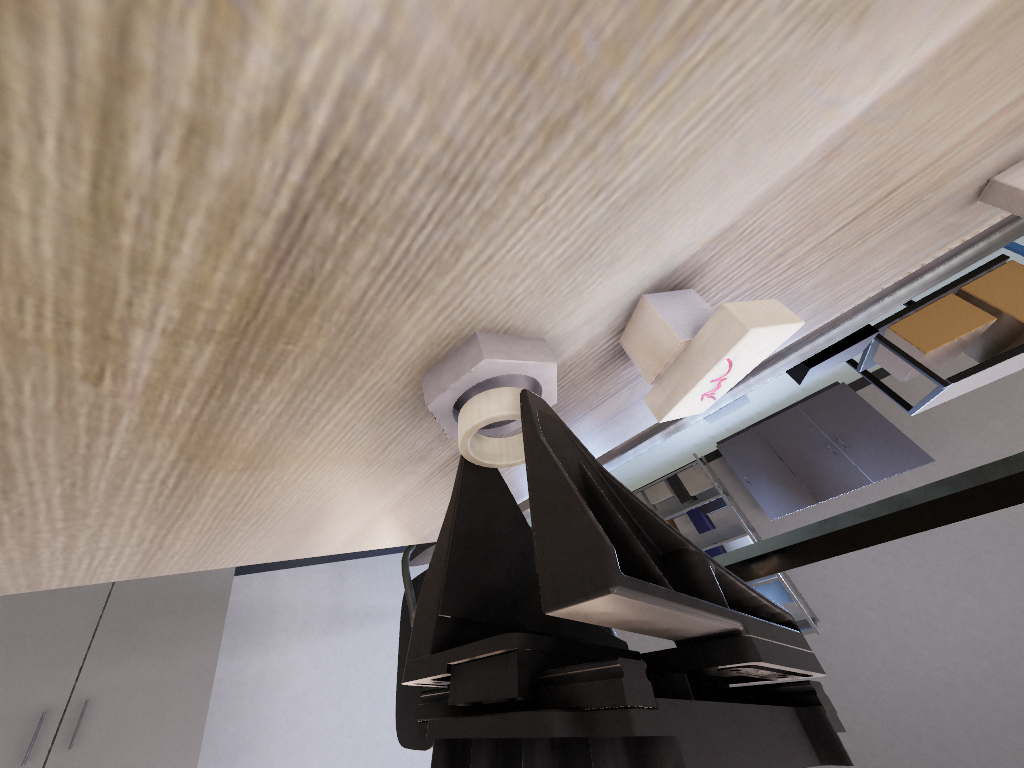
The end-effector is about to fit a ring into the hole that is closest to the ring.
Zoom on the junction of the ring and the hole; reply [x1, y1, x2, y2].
[410, 340, 560, 490]
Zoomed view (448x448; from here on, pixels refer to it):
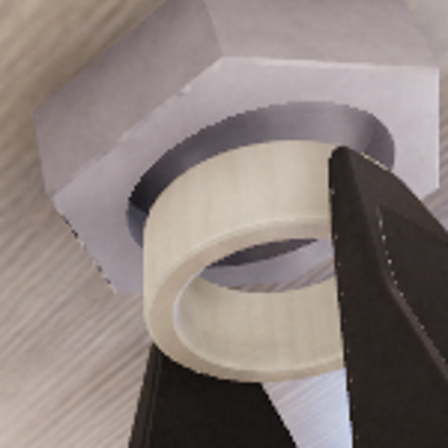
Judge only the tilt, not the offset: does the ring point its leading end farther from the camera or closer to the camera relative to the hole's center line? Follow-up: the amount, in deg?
10° farther
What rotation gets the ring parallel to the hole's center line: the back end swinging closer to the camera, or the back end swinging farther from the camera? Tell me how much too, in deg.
10° farther
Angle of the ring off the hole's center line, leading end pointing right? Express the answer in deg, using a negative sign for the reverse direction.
9
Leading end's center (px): [278, 232]
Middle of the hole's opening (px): [265, 192]
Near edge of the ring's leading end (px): [252, 143]
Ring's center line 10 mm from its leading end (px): [285, 284]
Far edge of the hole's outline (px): [285, 254]
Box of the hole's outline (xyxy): [126, 101, 395, 267]
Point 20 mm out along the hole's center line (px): [300, 300]
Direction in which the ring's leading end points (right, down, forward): [-0.12, -0.71, 0.69]
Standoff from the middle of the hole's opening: 7.8 mm
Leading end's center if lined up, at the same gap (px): [278, 232]
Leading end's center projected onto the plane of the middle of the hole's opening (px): [265, 192]
